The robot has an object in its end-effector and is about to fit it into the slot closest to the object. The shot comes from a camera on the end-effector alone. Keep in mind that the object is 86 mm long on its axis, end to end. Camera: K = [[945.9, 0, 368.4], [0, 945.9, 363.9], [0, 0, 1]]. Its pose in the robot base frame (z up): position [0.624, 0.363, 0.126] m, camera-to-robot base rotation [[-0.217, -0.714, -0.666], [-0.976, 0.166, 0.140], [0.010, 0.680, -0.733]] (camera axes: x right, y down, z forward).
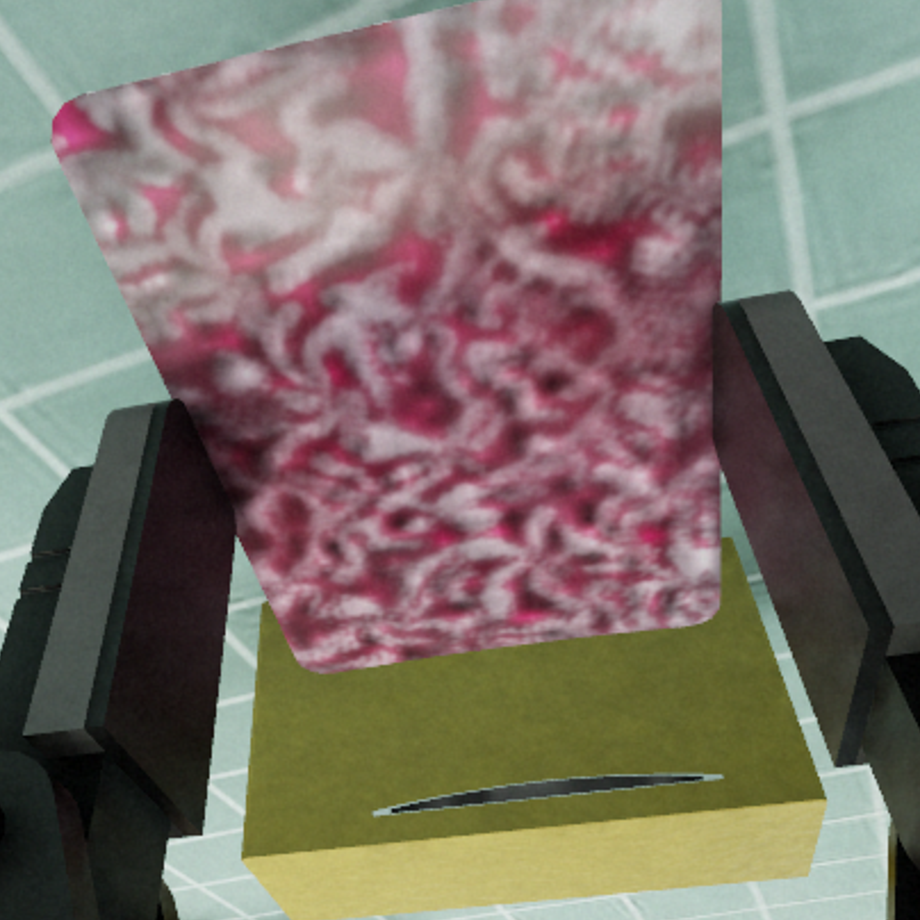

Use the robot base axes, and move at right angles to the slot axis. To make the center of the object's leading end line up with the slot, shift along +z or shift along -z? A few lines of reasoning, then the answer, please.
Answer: Move right ≈ 0.6 mm, along [0.00, -1.00, -0.09]
Move to the far side ≈ 7.6 mm, along [0.00, 0.09, -1.00]
z: 0.6 × -0.09 + 7.6 × -1.0 = -7.7 mm
Answer: -z
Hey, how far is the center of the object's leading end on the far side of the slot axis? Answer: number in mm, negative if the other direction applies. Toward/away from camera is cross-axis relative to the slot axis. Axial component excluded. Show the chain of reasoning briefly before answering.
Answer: Leading end at [505, 648], slot at [542, 789]
Gap along the axis ≈ 65.0 mm
Pushed straight in, it lands at [548, 831]
Its miss has a component of 42.7 px to the near side
Scale that way ≈ 5.62 px/mm
Offset = 42.7 / 5.62 = 7.6 mm
Answer: -7.6
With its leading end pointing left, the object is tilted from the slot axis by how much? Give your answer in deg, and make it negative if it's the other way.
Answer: 0
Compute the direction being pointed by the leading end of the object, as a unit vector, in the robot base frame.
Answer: [-1.00, -0.01, 0.07]
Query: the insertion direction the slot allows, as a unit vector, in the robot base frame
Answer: [-1.00, 0.00, 0.00]
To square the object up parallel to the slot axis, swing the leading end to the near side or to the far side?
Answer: far side
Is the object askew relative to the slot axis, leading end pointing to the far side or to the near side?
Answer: near side
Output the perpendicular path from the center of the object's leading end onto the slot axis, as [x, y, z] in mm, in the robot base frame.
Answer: [0.0, 0.1, -7.6]
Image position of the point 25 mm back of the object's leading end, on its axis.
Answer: [477, 528]
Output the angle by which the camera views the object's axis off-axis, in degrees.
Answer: 34
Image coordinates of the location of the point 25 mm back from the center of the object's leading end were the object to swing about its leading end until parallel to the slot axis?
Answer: [480, 539]
